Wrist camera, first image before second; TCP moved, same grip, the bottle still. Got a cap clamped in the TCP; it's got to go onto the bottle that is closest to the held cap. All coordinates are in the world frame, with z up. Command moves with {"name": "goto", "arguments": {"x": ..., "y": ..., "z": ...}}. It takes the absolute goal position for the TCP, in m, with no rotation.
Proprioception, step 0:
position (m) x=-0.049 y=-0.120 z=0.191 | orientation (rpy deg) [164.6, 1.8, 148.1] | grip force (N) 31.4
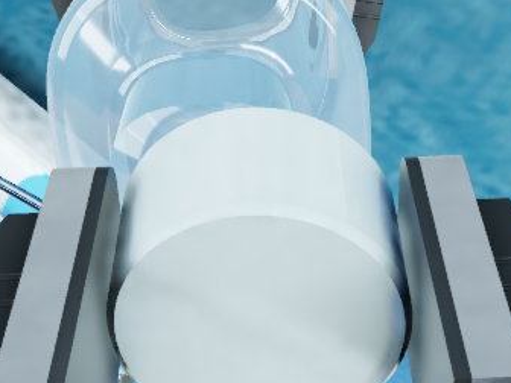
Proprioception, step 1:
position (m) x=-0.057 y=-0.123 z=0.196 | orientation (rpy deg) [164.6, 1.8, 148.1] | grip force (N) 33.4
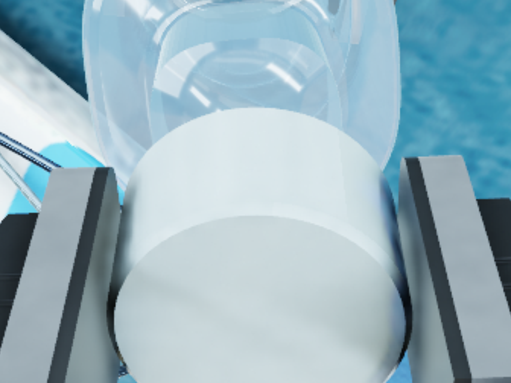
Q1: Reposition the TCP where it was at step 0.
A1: {"name": "goto", "arguments": {"x": -0.049, "y": -0.120, "z": 0.191}}
